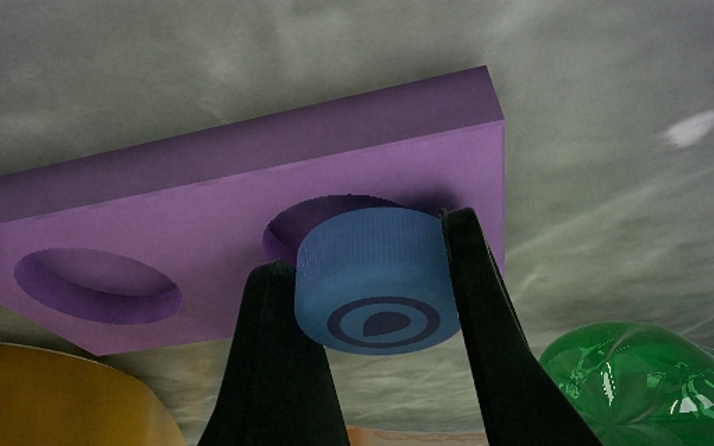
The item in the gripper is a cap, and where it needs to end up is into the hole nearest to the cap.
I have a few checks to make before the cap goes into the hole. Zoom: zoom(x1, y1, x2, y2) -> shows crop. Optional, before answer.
zoom(140, 30, 530, 420)
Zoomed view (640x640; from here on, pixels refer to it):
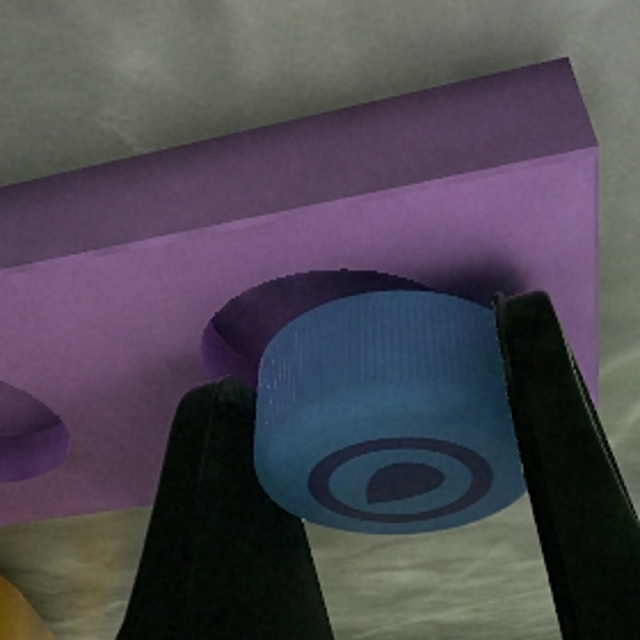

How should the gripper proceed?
Move the cap 6.6 mm left. Then push it straight in.

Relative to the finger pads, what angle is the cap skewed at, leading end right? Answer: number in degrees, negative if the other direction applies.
0
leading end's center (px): (394, 378)
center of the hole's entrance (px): (340, 362)
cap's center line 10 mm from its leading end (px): (398, 451)
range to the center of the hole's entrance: 9.5 cm
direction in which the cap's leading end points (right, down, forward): [-0.01, -0.78, 0.63]
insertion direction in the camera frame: [-0.02, -0.79, 0.61]
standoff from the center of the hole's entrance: 3.1 mm
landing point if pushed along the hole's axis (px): (392, 358)
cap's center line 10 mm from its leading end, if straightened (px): (399, 452)
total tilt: 1°
